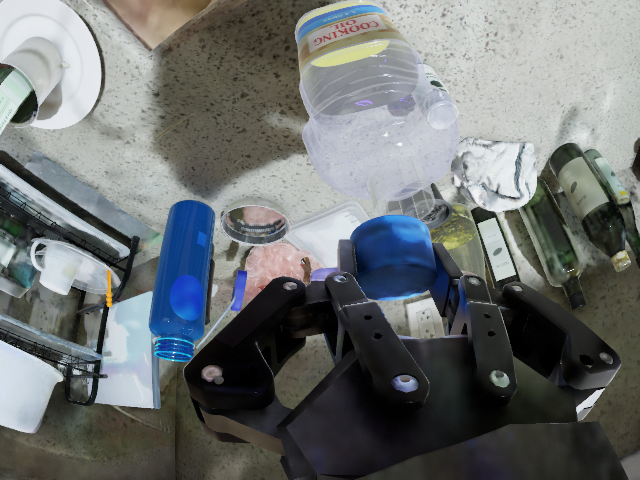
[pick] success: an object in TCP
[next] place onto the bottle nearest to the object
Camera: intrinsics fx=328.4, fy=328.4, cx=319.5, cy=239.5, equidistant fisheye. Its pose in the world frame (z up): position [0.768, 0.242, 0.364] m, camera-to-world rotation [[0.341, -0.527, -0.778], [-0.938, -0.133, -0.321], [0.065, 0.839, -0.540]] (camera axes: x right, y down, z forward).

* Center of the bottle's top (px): (405,207)
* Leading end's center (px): (389,237)
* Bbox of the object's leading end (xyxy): [349, 213, 429, 257]
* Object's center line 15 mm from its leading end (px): (392,263)
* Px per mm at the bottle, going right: 1.7
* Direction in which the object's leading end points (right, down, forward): [0.01, -0.85, 0.53]
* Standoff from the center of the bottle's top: 22.1 mm
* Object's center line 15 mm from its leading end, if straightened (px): (394,263)
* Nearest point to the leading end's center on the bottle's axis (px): (413,240)
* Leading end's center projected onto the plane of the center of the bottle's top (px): (382,204)

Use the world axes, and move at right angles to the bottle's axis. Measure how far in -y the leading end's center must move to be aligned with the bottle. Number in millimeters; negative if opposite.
14.7

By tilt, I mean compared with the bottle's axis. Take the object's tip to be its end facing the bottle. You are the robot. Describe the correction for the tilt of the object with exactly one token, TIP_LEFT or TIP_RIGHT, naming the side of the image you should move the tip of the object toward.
TIP_LEFT

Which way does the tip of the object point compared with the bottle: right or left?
Right

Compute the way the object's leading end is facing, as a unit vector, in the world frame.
[0.03, -0.07, -1.00]

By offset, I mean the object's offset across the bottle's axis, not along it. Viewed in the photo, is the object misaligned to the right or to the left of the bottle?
Left

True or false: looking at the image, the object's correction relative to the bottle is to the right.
True

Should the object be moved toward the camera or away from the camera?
away from the camera

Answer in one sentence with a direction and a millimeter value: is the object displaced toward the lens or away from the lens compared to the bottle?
It is displaced 8.3 mm toward the lens.

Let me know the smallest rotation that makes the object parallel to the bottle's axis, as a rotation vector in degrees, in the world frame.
[4, 2, 0]

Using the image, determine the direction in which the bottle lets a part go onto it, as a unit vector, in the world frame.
[0.00, 0.00, -1.00]
